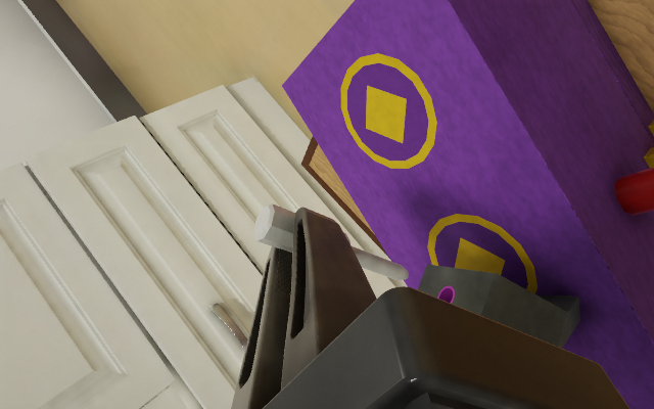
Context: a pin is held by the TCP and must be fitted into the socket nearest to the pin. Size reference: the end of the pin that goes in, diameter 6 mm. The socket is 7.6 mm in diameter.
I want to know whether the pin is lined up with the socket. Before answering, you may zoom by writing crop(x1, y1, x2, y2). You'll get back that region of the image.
crop(360, 190, 520, 350)
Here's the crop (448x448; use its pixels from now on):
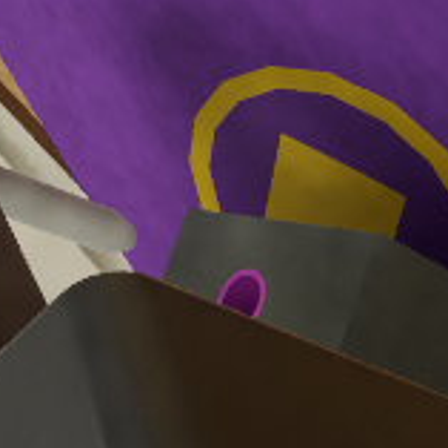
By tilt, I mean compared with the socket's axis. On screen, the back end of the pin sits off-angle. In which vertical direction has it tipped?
Down
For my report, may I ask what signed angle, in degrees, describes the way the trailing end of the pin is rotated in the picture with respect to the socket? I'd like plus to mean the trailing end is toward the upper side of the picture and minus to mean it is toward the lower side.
-5°
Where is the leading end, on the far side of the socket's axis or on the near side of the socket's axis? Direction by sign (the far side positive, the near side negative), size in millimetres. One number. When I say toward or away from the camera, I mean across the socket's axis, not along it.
3
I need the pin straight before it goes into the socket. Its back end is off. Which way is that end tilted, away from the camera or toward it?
Toward the camera.
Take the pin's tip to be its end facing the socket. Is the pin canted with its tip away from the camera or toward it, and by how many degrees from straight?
Tip away from the camera, 7°
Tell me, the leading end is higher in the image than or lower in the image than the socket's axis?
higher
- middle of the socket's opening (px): (240, 300)
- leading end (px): (130, 239)
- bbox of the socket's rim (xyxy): [221, 274, 260, 326]
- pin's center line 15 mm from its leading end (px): (46, 208)
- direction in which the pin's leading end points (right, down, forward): [0.82, 0.35, 0.46]
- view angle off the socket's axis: 52 deg
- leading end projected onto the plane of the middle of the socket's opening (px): (229, 289)
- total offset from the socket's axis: 3 mm
